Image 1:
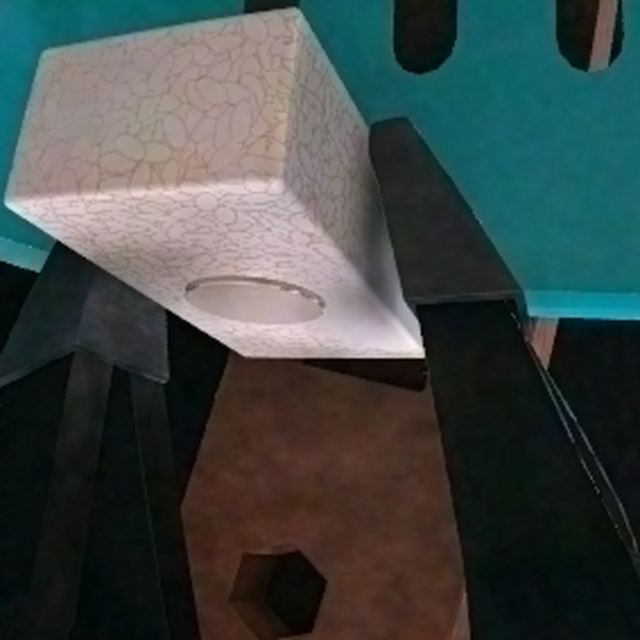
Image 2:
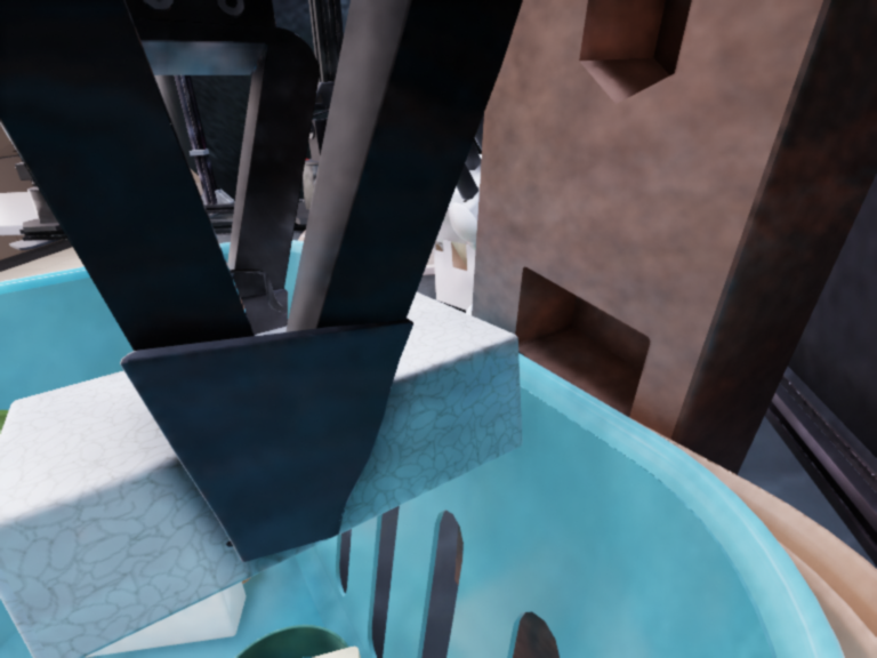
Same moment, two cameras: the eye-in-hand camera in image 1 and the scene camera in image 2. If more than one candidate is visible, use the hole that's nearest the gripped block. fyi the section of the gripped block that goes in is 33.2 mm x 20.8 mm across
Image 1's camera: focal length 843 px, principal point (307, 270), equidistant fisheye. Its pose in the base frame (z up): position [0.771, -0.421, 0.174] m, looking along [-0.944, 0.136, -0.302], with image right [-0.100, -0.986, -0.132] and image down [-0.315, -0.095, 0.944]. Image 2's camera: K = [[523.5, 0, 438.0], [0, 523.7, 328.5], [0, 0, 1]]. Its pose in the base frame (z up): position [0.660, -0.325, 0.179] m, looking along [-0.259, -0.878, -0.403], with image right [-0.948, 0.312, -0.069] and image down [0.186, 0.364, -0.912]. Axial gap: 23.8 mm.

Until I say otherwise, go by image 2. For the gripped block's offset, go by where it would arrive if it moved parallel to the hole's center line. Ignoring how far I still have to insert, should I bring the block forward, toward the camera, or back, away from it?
I should bring it forward.

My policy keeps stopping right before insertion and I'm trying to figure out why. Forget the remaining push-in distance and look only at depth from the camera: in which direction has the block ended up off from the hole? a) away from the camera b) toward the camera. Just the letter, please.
a

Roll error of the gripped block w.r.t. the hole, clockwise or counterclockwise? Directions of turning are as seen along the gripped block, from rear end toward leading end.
Counterclockwise

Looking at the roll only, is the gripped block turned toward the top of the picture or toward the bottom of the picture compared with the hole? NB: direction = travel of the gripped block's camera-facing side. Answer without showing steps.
Up

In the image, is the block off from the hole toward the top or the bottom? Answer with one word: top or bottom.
top

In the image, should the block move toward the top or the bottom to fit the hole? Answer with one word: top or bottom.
bottom

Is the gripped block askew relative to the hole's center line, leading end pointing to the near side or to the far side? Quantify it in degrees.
0.3 degrees to the near side

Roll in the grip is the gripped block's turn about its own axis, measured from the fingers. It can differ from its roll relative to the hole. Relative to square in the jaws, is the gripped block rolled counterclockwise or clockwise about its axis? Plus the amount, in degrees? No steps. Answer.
9.4 degrees clockwise
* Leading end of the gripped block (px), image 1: (337, 301)
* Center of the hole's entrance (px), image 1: (358, 323)
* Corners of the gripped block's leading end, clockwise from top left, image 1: (256, 248), (433, 242), (428, 359), (243, 357)
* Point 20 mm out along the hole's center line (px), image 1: (326, 293)
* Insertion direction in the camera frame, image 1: [0.33, 0.33, 0.88]
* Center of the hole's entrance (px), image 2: (571, 343)
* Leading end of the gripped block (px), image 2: (465, 360)
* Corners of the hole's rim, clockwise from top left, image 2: (523, 265), (651, 338), (625, 431), (513, 346)
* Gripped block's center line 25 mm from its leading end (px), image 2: (340, 405)
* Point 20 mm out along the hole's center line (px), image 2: (493, 373)
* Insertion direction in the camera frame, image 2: [0.85, -0.27, 0.46]
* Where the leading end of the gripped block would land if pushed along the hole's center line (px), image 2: (559, 326)
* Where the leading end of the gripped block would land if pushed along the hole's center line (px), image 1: (373, 336)

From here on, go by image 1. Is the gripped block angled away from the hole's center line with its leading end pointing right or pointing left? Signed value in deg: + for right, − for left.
-0.3
